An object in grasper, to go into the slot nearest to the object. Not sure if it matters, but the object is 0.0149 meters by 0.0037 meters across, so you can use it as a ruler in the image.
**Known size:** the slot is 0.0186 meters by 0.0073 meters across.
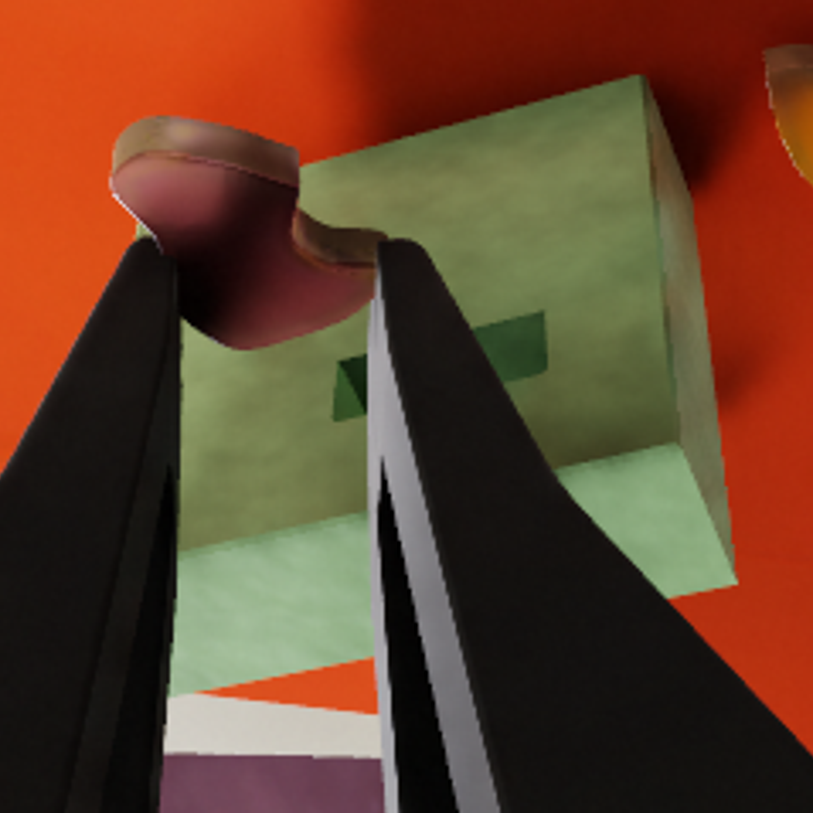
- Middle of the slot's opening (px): (438, 366)
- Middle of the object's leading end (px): (314, 314)
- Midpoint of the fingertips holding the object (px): (275, 300)
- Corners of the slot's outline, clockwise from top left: (336, 361), (546, 310), (547, 372), (330, 423)
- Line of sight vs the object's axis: 47 degrees
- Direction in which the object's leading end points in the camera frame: [0.49, 0.61, 0.63]
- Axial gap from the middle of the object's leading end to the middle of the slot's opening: 20.8 mm
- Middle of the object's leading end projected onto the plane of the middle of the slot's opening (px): (416, 507)
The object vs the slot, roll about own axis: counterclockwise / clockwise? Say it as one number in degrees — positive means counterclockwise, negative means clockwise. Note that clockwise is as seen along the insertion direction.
1
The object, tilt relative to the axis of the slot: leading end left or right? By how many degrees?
10 degrees right
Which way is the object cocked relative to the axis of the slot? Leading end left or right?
Right
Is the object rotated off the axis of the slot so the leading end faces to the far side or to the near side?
Far side
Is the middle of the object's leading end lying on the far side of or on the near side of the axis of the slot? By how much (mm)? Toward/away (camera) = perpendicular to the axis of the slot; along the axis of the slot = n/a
13.5 mm to the near side
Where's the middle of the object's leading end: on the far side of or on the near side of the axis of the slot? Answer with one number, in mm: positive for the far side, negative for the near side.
-13.5
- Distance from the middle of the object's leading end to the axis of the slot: 15.0 mm
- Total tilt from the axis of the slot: 13 degrees
